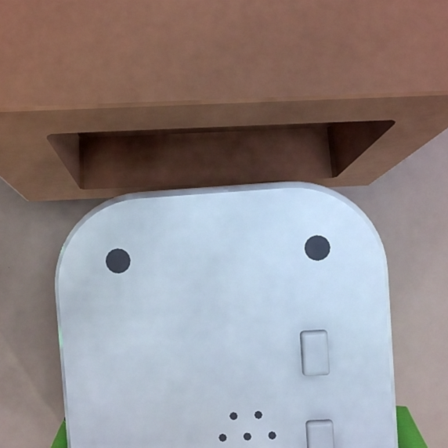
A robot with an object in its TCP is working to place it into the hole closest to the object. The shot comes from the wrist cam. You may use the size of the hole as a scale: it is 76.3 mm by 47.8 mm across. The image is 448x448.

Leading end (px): (214, 188)
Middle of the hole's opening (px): (216, 159)
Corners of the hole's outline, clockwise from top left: (43, 134), (399, 119), (335, 177), (80, 189)
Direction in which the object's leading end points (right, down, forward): [-0.07, -1.00, -0.04]
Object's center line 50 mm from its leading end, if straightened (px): (227, 387)
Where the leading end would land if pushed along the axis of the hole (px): (212, 164)

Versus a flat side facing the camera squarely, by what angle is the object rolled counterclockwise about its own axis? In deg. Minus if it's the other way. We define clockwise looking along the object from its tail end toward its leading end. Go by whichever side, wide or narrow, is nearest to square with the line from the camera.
1

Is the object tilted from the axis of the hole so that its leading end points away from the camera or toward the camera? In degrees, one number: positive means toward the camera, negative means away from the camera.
13

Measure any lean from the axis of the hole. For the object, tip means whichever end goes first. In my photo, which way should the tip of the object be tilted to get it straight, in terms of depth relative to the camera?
Away from the camera

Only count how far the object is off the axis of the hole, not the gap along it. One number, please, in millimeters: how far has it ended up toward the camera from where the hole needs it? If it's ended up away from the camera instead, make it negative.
-3.6 mm

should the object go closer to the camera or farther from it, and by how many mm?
closer to the camera, 3.6 mm

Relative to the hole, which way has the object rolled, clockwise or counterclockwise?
Counterclockwise

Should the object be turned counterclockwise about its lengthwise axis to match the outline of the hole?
No
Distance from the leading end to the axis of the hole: 3.8 mm
